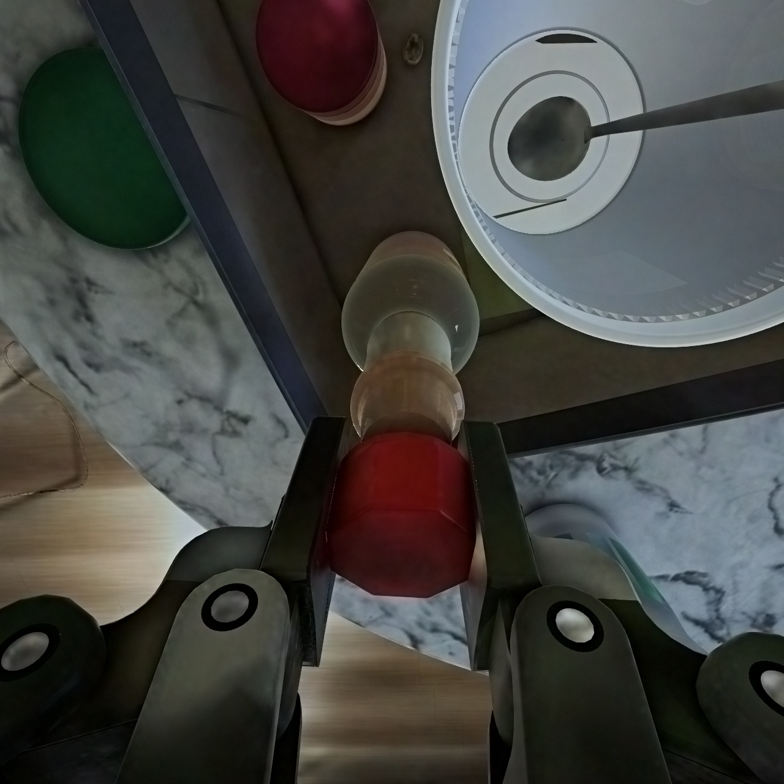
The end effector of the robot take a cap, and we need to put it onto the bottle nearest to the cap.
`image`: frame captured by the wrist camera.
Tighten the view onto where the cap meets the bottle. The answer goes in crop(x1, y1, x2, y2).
crop(320, 340, 550, 570)
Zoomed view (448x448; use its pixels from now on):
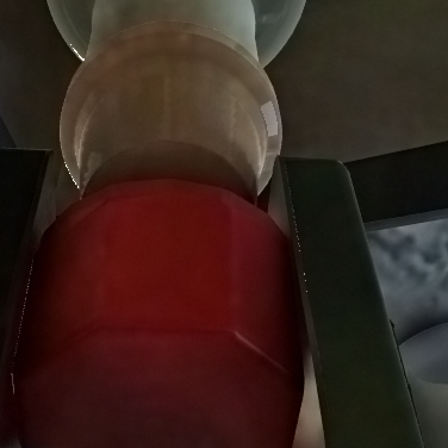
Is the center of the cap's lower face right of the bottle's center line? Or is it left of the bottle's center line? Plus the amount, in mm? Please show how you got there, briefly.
Leading end at (166, 276), bottle at (167, 219)
Gap along the axis ≈ 9.7 mm
Pushed straight on, it lands at (168, 220)
Its miss has a component of 1.0 px right
Scale that way ≈ 10.0 px/mm
Offset = 1.0 / 10.0 = 0.1 mm
Final answer: 0.1 mm right
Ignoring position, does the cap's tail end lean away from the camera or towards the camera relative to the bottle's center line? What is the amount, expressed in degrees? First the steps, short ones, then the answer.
If it were straight, the cap would be seen about 35° from end-on
It's seen about 48° from end-on
Its tail end leans 48 - 35 = 13° away from the camera, so its leading end points towards the camera
Final answer: 13° away
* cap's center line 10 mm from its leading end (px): (163, 369)
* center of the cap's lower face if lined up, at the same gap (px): (165, 276)
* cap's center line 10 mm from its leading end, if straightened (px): (163, 349)
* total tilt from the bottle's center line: 13°
